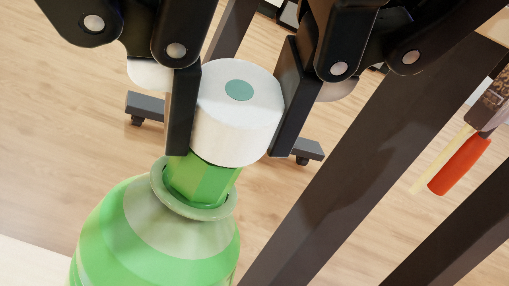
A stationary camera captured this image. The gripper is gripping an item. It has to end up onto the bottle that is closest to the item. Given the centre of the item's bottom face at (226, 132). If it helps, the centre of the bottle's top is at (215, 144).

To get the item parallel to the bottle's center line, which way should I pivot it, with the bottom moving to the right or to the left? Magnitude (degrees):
left, 7°
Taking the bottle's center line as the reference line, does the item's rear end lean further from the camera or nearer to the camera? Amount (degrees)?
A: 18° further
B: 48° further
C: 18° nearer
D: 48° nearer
C
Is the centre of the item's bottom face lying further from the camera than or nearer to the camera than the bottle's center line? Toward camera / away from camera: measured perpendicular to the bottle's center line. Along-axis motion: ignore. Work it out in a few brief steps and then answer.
Bottom at (226, 132), bottle at (215, 144)
Gap along the axis ≈ 5.0 mm
Pushed straight on, it lands at (221, 143)
Its miss has a component of 3.7 px further from the camera
Scale that way ≈ 1.59 px/mm
Offset = 3.7 / 1.59 = 2.3 mm
Answer: further
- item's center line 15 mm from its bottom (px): (235, 102)
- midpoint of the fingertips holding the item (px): (225, 134)
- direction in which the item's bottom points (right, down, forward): [-0.24, 0.61, 0.76]
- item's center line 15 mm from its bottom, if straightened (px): (245, 97)
